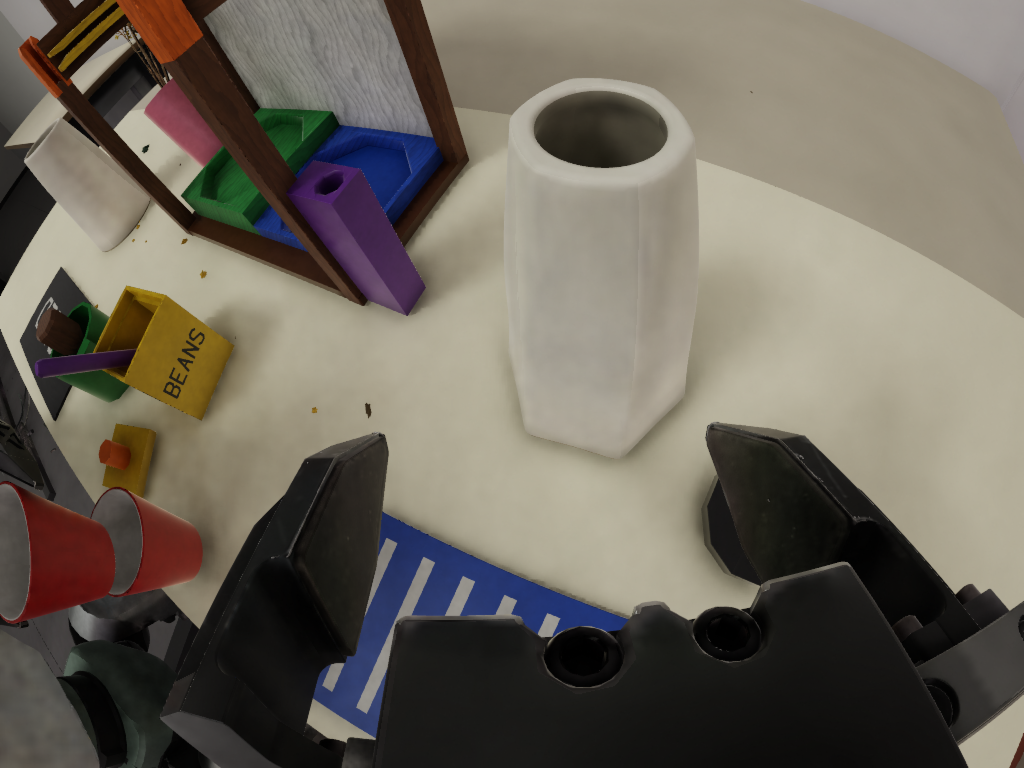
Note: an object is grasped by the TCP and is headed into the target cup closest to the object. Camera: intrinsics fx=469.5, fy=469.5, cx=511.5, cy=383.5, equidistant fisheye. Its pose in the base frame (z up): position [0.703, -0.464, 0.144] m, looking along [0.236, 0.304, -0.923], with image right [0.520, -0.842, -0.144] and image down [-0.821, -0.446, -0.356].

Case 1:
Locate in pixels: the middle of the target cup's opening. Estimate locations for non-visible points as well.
(113, 541)
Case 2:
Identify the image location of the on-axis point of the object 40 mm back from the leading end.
(23, 553)
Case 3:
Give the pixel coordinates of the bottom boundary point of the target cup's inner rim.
(112, 593)
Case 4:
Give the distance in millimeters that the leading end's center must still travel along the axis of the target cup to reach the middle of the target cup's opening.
15.7 mm
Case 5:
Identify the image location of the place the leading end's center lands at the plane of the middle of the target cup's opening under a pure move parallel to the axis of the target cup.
(119, 562)
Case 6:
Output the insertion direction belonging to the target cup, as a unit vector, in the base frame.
[0.00, 0.00, -1.00]
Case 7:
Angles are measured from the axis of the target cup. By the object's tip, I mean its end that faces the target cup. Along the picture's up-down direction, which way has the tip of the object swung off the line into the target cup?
Upward
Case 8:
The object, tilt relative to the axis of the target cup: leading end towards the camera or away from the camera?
away
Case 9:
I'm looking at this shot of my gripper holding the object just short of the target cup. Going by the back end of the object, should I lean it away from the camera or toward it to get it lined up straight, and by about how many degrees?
Away from the camera, 4°
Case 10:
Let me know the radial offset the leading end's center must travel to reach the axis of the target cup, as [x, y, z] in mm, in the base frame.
[3.8, 11.4, 0.0]
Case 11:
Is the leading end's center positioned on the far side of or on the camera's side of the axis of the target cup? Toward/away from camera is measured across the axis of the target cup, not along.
camera's side
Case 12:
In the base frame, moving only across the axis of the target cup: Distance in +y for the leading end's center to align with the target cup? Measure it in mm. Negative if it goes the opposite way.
11.4
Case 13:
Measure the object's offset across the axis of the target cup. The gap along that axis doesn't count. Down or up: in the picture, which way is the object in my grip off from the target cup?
down
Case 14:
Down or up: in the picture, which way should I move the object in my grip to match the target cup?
up
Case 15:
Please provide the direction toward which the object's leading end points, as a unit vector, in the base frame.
[0.01, 0.09, -1.00]
